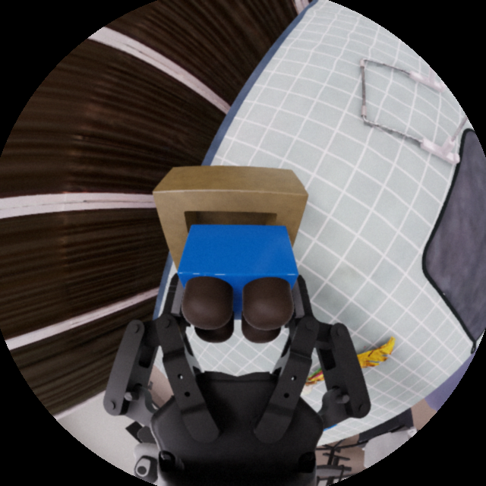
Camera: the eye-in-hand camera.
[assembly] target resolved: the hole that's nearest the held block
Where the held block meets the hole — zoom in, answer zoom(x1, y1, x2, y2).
zoom(140, 160, 350, 370)
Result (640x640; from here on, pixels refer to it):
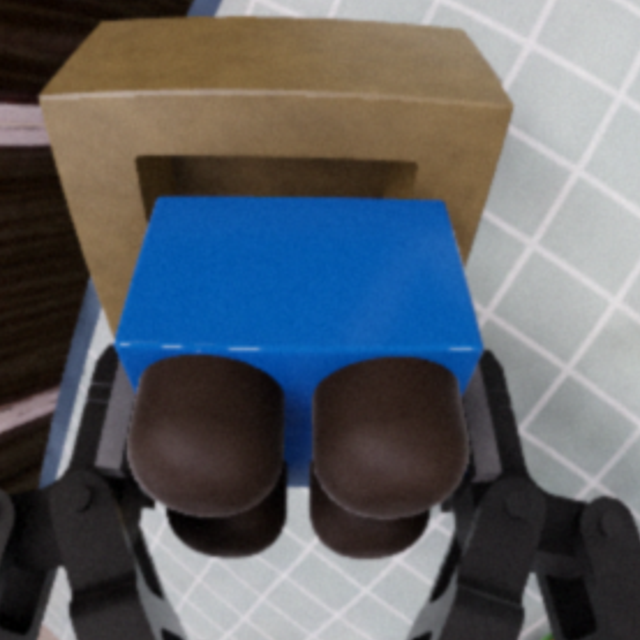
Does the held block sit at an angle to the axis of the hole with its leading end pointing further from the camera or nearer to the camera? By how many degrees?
nearer, 1°
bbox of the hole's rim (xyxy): [133, 155, 418, 337]
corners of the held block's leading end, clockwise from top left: [155, 195], [446, 199], [404, 364], [194, 362]
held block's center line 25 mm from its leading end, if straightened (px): [299, 381]
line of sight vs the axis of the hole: 45°
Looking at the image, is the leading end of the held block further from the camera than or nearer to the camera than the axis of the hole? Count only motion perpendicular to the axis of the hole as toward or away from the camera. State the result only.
further
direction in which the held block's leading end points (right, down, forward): [-0.01, -0.70, 0.71]
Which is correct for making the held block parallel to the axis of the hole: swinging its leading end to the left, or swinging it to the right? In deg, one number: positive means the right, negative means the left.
0
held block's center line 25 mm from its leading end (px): [298, 381]
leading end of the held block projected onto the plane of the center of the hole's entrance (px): [300, 269]
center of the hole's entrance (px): [275, 260]
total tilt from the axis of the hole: 1°
